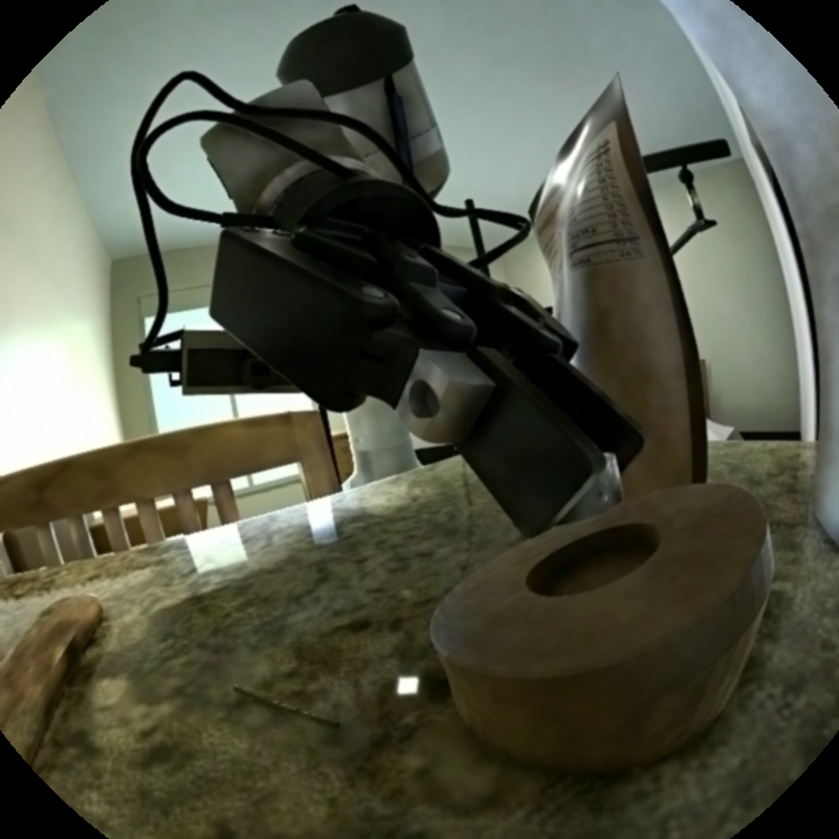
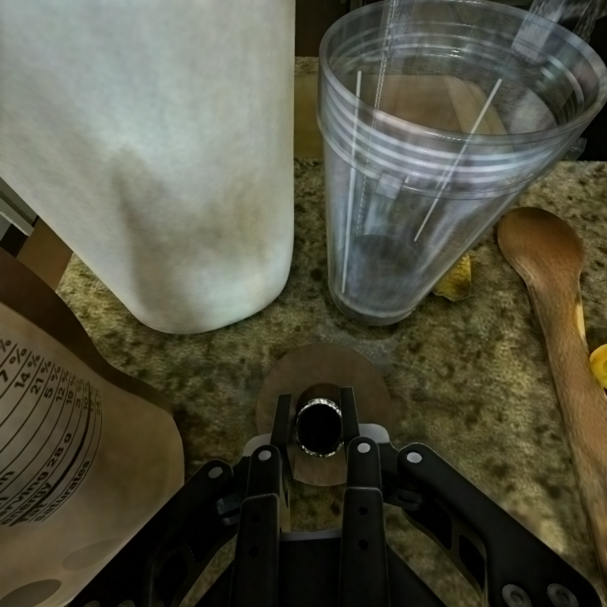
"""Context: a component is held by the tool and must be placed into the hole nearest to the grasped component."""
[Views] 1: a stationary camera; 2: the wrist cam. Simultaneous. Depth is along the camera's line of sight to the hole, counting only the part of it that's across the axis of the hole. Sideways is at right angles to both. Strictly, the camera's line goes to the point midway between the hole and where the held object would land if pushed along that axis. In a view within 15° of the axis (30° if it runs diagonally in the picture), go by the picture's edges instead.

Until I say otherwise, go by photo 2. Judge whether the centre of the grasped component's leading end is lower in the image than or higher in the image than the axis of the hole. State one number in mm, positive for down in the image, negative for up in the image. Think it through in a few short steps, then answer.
Leading end at [320, 425], hole at [324, 411]
Gap along the axis ≈ 10.9 mm
Pushed straight in, it lands at [319, 421]
Its miss has a component of 9.5 px down in the image
Scale that way ≈ 1.8 px/mm
Offset = 9.5 / 1.8 = 5.3 mm
So: 5.3
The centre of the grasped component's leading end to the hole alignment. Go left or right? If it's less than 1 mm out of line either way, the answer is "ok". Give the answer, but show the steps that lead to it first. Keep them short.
Leading end at [320, 425], hole at [324, 411]
Gap along the axis ≈ 10.9 mm
Pushed straight in, it lands at [319, 421]
Its miss has a component of 5.4 px left
Scale that way ≈ 1.72 px/mm
Offset = 5.4 / 1.72 = 3.1 mm
So: Right
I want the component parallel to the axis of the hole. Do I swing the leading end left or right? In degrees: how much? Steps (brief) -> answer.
Leading end at [320, 425]
10 mm back along its center line: [319, 427]
If it were straight, that would be at [322, 429]
The difference has a component of 2.7 px left
At about 1.94 px/mm, that's 2.7 / 1.94 = 1.4 mm
Its tail end leans asin(1.4 / 10) = 8° that way, so its leading end points right
So: Left, 8°
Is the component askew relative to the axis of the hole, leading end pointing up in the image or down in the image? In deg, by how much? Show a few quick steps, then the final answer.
Leading end at [320, 425]
10 mm back along its center line: [319, 427]
If it were straight, that would be at [322, 429]
The difference has a component of 1.6 px up in the image
At about 2.05 px/mm, that's 1.6 / 2.05 = 0.8 mm
Its tail end leans asin(0.8 / 10) = 5° that way, so its leading end points down in the image
So: Down, 5°
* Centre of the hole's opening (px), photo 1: [592, 556]
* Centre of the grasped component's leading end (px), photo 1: [567, 512]
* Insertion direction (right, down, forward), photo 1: [0.37, 0.92, -0.16]
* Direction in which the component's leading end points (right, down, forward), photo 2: [0.11, 0.25, 0.96]
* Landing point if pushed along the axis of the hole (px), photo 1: [581, 551]
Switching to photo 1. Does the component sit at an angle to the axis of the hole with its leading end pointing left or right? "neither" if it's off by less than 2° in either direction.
Left
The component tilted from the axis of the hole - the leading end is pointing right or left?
Left
